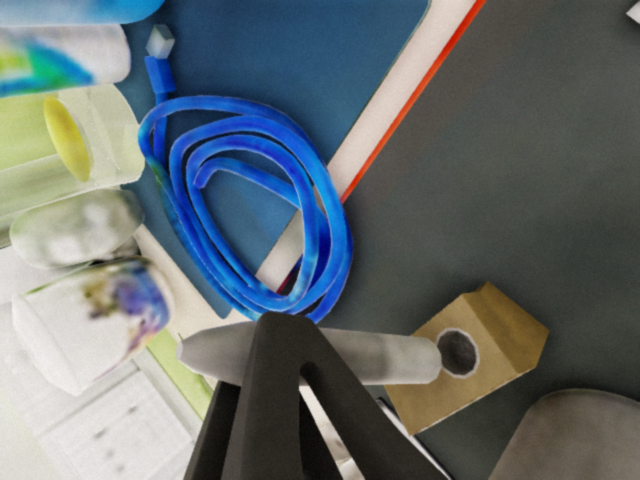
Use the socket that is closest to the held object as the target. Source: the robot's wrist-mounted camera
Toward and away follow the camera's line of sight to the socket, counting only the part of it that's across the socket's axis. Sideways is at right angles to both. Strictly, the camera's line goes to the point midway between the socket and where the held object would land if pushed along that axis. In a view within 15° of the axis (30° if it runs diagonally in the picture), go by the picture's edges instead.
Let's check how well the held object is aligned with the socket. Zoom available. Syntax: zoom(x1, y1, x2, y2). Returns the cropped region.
zoom(280, 250, 510, 480)
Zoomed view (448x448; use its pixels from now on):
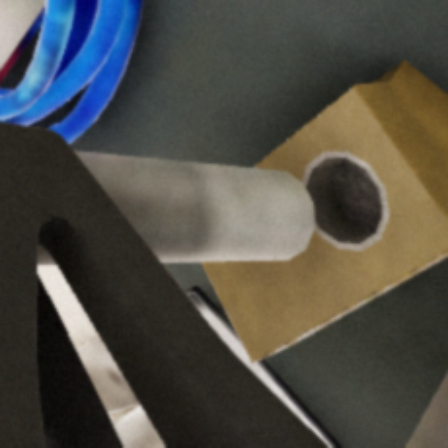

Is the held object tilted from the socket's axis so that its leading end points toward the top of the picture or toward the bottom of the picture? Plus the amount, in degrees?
10 deg down

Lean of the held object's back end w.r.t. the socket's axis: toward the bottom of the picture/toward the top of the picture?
Up

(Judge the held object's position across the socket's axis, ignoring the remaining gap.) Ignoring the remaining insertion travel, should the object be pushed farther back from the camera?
No.

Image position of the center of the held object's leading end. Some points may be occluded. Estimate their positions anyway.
(284, 214)

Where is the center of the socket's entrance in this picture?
(342, 200)

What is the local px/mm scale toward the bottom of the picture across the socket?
5.6

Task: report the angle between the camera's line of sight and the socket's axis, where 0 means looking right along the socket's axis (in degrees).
34

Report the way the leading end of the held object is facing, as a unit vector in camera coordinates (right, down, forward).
[0.77, 0.21, 0.60]

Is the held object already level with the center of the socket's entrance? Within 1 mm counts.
No

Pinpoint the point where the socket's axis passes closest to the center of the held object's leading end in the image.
(295, 213)

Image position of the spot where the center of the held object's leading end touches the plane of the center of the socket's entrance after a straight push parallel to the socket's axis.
(331, 201)

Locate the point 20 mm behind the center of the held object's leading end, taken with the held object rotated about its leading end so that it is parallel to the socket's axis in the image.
(212, 234)
